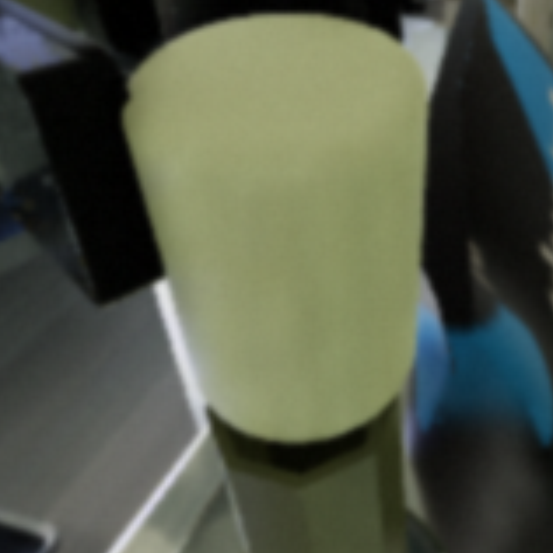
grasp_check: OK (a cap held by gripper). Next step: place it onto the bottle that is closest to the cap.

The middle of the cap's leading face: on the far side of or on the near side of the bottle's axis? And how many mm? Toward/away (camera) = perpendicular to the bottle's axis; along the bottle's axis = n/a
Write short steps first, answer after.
Lower end at [305, 344], bottle at [302, 398]
Gap along the axis ≈ 3.0 mm
Pushed straight on, it lands at [308, 363]
Its miss has a component of 33.3 px to the far side
Scale that way ≈ 7.1 px/mm
Offset = 33.3 / 7.1 = 4.7 mm
So: 4.7 mm to the far side
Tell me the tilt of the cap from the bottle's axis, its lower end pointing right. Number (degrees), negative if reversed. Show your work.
Lower end at [305, 344]
30 mm back along its center line: [284, 114]
If it were straight, that would be at [266, 105]
The difference has a component of 15.8 px right
At about 11.69 px/mm, that's 15.8 / 11.69 = 1.4 mm
Its tail end leans asin(1.4 / 30) = 3° that way, so its lower end points left
So: -3
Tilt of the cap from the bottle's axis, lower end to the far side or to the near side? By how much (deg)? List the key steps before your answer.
Lower end at [305, 344]
30 mm back along its center line: [284, 114]
If it were straight, that would be at [266, 105]
The difference has a component of 11.1 px to the near side
At about 5.43 px/mm, that's 11.1 / 5.43 = 2.0 mm
Its tail end leans asin(2.0 / 30) = 4° that way, so its lower end points to the far side
So: 4 degrees to the far side
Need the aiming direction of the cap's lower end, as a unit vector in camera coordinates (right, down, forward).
[-0.01, 0.80, 0.60]
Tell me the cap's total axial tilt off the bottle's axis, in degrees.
5
